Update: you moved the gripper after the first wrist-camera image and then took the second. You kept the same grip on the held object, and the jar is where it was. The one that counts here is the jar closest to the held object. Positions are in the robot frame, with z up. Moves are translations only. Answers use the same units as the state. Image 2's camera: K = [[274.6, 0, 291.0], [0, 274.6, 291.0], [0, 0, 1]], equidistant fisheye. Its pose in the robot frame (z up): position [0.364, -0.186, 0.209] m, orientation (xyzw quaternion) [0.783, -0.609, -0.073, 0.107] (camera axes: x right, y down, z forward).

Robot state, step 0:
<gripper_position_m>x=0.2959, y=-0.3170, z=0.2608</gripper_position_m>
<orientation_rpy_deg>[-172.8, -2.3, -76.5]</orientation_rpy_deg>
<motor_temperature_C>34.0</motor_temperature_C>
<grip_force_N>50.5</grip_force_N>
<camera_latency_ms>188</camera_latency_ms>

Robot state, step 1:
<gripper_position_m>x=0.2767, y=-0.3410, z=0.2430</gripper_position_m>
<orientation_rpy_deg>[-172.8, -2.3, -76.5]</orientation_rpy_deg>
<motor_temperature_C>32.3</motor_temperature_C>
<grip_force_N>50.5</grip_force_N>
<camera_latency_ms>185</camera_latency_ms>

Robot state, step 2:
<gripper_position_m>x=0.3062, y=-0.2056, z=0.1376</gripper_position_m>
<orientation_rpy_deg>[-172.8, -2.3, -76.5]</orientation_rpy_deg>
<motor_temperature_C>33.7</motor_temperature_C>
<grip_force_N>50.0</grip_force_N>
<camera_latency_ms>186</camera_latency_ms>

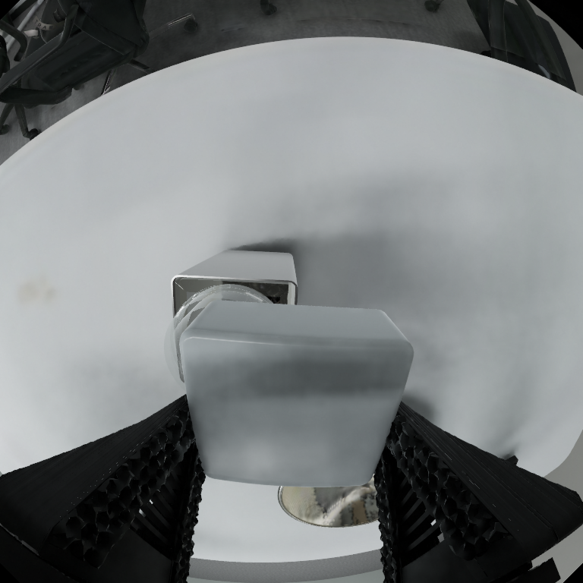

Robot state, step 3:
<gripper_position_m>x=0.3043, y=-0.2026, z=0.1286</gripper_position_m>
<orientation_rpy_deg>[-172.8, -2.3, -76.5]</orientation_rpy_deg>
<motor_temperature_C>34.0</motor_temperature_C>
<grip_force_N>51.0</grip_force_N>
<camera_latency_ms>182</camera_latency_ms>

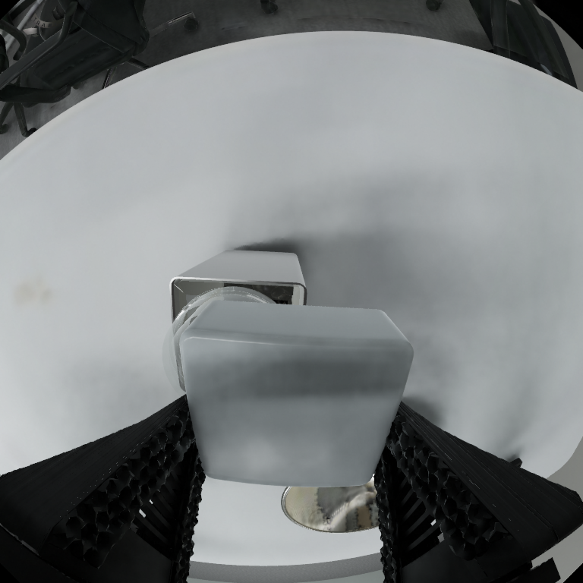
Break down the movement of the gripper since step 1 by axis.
x=0.0276, y=0.1384, z=-0.1144
